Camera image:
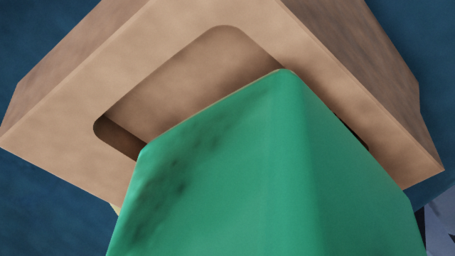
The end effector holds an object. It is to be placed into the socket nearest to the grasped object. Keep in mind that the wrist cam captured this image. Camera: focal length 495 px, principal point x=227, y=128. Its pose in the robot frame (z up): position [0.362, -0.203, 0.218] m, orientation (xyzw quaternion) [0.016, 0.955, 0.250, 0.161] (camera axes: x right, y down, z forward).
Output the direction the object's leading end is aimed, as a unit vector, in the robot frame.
[0.19, -0.30, -0.94]
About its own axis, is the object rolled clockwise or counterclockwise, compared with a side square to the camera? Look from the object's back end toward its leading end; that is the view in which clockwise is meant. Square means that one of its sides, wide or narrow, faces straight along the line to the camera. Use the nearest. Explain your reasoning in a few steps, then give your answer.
Across its leading end, its midline runs from x=213, y=196 to x=354, y=133
Square to the camera, that would run from x=193, y=168 to x=365, y=167
So it's rolled about 35° counterclockwise
Answer: Counterclockwise
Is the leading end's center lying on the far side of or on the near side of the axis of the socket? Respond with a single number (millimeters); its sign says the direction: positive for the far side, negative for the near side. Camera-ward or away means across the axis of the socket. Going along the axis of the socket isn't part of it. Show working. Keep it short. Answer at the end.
Leading end at x=278, y=167, socket at x=236, y=142
Gap along the axis ≈ 6.4 mm
Pushed straight in, it lands at x=276, y=153
Its miss has a component of 14.7 px to the far side
Scale that way ≈ 1.99 px/mm
Offset = 14.7 / 1.99 = 7.4 mm
Answer: 7.4
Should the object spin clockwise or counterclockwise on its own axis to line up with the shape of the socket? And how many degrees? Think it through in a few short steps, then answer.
Across its leading end, its midline runs from x=213, y=196 to x=354, y=133
Matched to the socket, that would run from x=216, y=198 to x=352, y=130
So it's rolled about 3° clockwise
Answer: 3° counterclockwise
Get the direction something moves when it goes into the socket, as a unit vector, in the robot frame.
[0.29, -0.31, -0.91]
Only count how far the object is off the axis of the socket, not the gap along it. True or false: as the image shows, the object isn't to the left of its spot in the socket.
True
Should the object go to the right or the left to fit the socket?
It should go to the left.
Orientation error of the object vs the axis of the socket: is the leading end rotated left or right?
Right
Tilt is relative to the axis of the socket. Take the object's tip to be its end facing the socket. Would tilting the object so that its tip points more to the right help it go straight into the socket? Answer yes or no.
no
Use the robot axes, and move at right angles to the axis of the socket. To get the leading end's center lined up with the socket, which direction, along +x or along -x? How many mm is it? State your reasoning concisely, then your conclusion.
Move right ≈ -12.9 mm, along [-0.95, 0.00, -0.30]
Move to the far side ≈ -7.4 mm, along [0.09, 0.95, -0.29]
x: -12.9 × -0.95 + -7.4 × 0.09 = 11.6 mm
Answer: 11.6 mm +x
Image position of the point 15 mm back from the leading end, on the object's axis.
x=278, y=205
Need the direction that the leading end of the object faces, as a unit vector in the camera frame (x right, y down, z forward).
[0.06, -0.72, 0.69]
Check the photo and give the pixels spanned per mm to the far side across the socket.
2.1
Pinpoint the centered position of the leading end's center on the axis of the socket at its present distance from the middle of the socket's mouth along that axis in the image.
x=236, y=157
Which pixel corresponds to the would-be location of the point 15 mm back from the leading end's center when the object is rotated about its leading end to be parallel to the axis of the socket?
x=283, y=205
